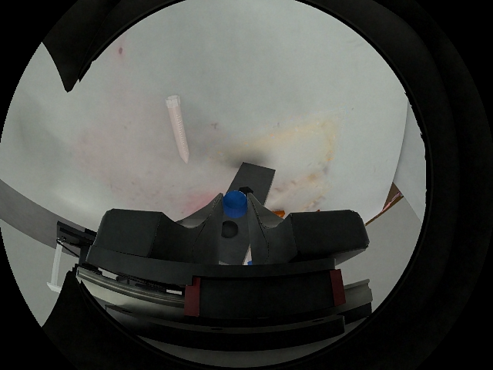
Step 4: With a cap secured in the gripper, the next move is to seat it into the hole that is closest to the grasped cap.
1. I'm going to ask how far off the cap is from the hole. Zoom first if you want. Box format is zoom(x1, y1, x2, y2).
zoom(160, 180, 260, 280)
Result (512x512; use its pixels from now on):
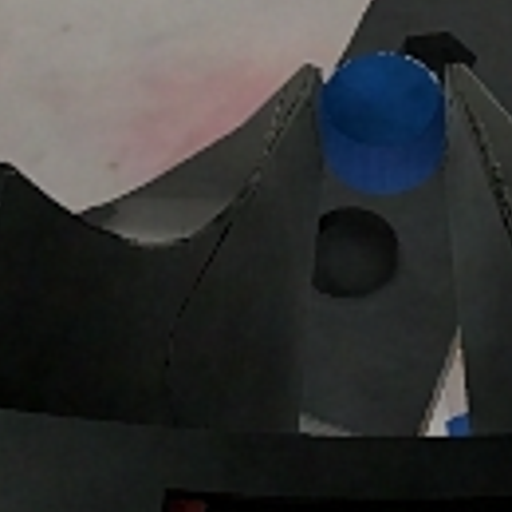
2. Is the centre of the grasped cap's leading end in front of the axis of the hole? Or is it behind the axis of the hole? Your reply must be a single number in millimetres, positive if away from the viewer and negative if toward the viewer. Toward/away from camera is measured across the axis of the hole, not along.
-7.9
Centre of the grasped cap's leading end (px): [384, 140]
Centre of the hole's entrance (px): [348, 252]
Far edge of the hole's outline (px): [343, 207]
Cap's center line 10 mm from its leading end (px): [381, 106]
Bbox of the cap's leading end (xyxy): [322, 90, 445, 193]
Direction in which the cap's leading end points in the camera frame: [-0.01, 0.66, 0.75]
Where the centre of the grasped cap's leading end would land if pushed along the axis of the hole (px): [396, 276]
